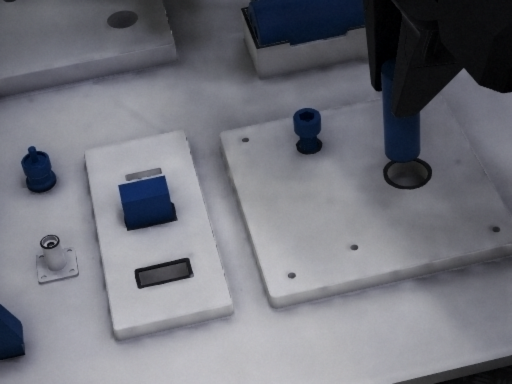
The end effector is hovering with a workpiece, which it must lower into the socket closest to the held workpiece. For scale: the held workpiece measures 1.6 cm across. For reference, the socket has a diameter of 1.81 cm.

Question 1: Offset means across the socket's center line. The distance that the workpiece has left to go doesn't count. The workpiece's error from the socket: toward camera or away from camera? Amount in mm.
Away from camera, 3 mm.
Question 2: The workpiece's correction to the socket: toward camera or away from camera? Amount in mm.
Toward camera, 3 mm.
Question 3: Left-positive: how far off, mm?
2 mm
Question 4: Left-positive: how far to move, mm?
-2 mm
